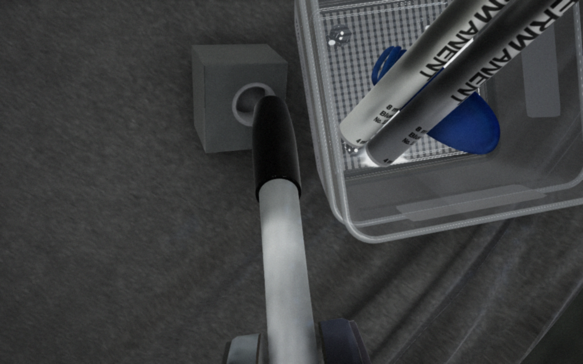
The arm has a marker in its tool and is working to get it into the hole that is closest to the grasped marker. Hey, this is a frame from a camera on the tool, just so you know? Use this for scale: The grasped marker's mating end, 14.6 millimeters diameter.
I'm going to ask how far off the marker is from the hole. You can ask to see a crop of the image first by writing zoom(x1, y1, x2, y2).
zoom(200, 50, 340, 190)
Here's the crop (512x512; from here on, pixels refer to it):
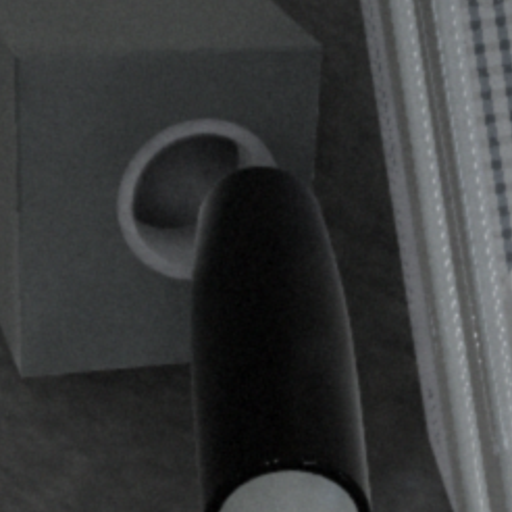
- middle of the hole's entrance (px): x=200, y=201
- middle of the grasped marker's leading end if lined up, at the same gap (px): x=232, y=243
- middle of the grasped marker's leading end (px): x=259, y=215
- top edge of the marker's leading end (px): x=258, y=160
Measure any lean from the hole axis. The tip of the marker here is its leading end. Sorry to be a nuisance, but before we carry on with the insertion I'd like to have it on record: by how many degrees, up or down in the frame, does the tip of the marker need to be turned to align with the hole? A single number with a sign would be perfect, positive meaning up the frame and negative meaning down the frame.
-7°
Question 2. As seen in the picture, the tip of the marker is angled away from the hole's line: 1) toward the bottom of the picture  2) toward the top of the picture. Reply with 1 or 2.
2
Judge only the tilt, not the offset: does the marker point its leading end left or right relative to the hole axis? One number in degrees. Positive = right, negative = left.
+14
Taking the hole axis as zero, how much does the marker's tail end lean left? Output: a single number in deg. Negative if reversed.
+14
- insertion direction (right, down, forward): [-0.33, -0.49, 0.81]
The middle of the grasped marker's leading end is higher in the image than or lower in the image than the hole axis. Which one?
higher
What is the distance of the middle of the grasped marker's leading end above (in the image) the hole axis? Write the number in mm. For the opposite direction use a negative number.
+2.8
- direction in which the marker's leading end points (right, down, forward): [-0.08, -0.62, 0.78]
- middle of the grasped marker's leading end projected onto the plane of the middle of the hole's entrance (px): x=226, y=174
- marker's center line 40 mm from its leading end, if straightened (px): x=392, y=380
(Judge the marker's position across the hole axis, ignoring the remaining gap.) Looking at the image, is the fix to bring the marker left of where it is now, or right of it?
The fix is to bring it left.
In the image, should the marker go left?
Yes
